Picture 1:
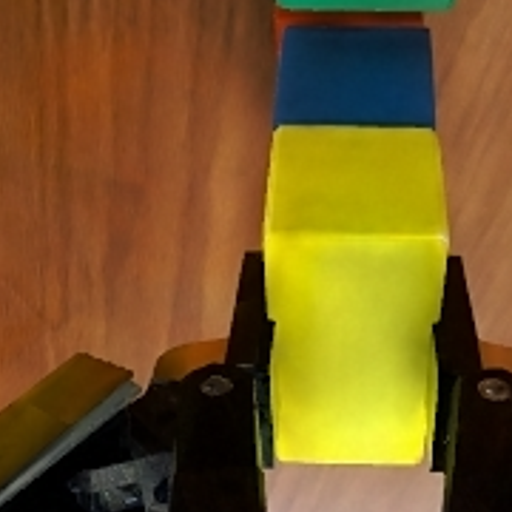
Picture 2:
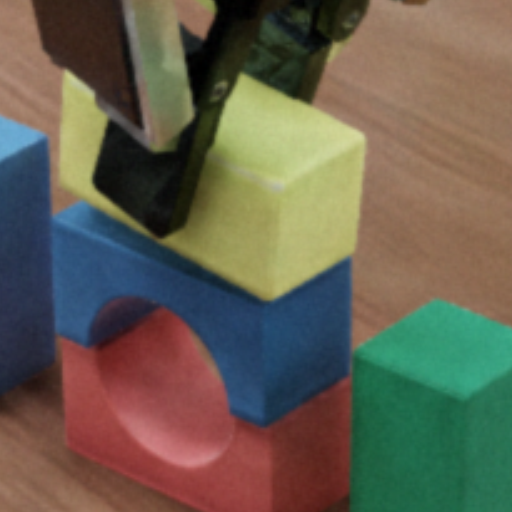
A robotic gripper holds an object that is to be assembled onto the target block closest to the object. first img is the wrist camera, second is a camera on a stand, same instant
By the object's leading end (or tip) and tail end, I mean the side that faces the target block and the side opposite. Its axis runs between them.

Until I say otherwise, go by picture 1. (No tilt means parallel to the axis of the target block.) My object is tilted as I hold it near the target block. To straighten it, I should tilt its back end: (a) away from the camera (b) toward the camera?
a
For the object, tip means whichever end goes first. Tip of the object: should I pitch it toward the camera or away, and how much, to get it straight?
Toward, 6°
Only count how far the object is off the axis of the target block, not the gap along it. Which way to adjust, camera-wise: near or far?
Far.
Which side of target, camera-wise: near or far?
Near.
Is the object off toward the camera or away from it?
toward
